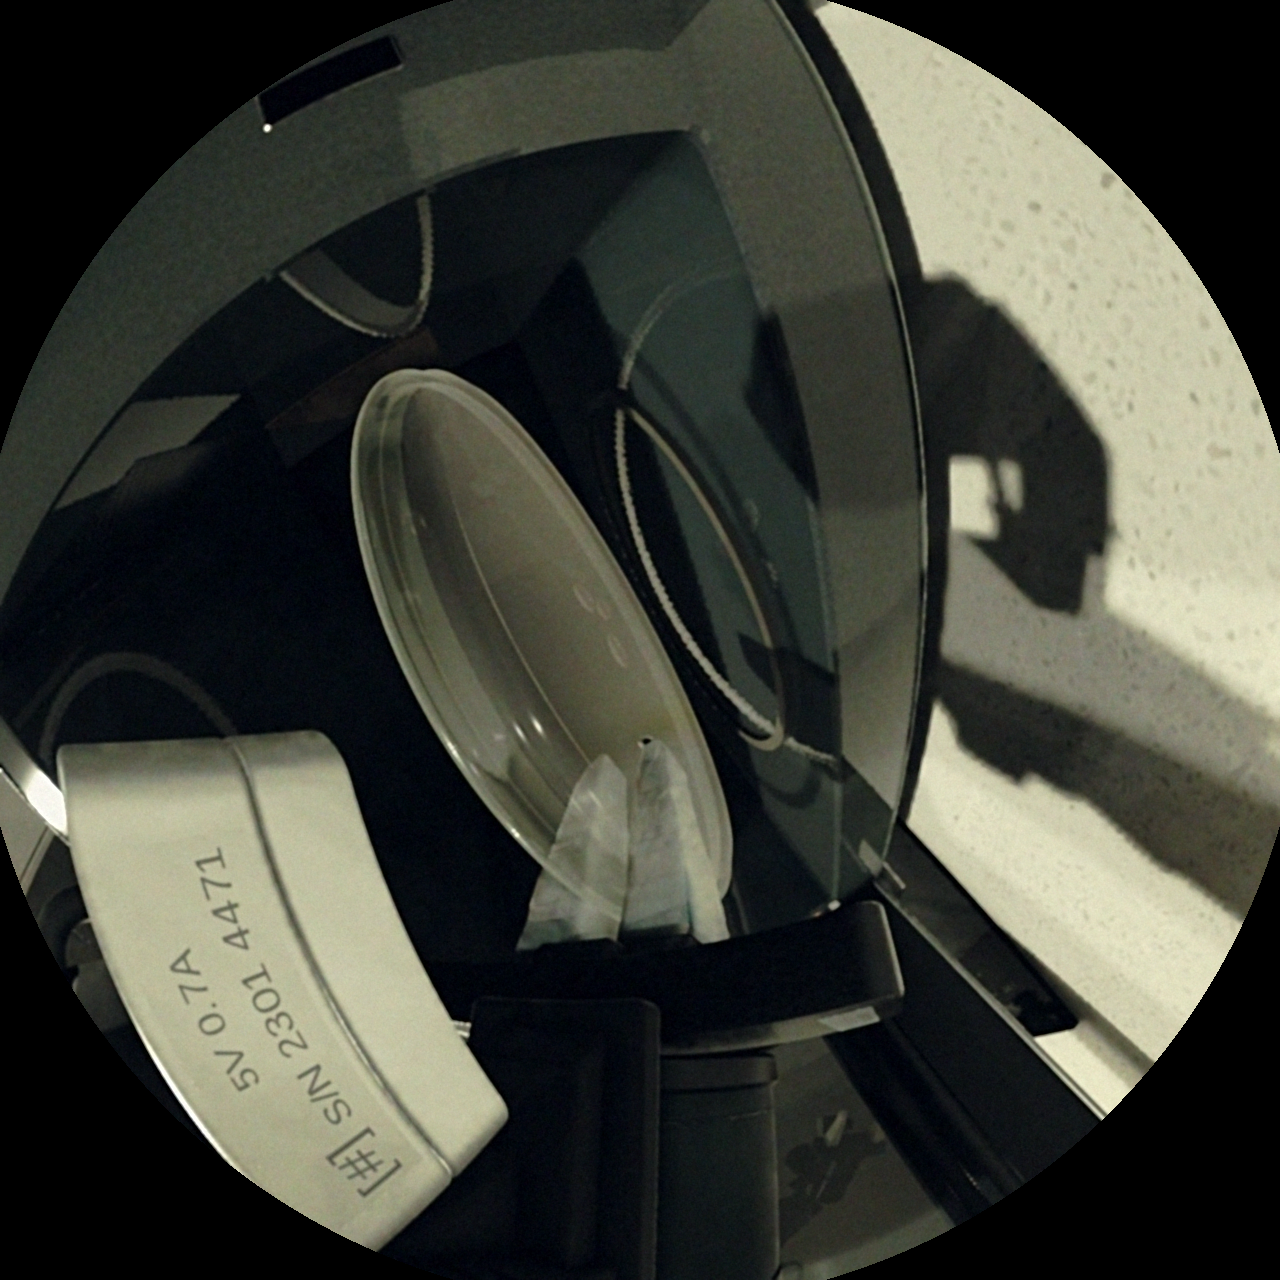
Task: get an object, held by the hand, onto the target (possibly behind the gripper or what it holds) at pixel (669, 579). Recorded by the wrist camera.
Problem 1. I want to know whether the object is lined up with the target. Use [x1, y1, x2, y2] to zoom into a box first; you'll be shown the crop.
[160, 260, 920, 1020]
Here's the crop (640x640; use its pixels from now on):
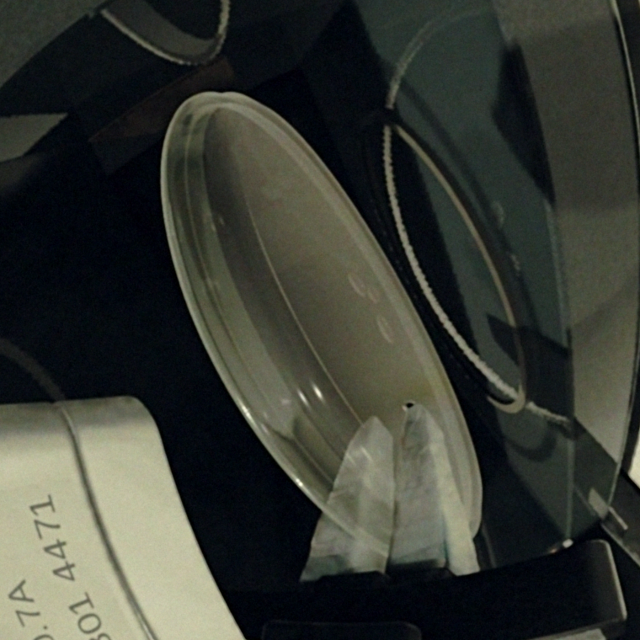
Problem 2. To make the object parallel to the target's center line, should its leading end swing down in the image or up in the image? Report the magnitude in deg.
2° down
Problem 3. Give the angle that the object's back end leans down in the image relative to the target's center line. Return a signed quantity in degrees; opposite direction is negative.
+2
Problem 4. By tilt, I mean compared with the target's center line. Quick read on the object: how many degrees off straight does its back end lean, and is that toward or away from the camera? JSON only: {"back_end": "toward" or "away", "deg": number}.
{"back_end": "away", "deg": 14}
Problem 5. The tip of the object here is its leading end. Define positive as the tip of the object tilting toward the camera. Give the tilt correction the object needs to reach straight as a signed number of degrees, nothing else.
-14
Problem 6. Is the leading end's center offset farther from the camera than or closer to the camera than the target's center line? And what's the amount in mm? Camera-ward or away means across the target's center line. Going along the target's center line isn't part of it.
Unclear from this view: probably between 4 mm closer and 8 mm farther. A closer look or another angle would help.
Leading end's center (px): [381, 297]
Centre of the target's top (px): [429, 268]
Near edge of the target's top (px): [481, 240]
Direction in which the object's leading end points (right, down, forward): [0.87, -0.47, -0.14]
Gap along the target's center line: 32 mm
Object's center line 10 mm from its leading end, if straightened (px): [365, 305]
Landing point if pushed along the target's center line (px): [430, 271]
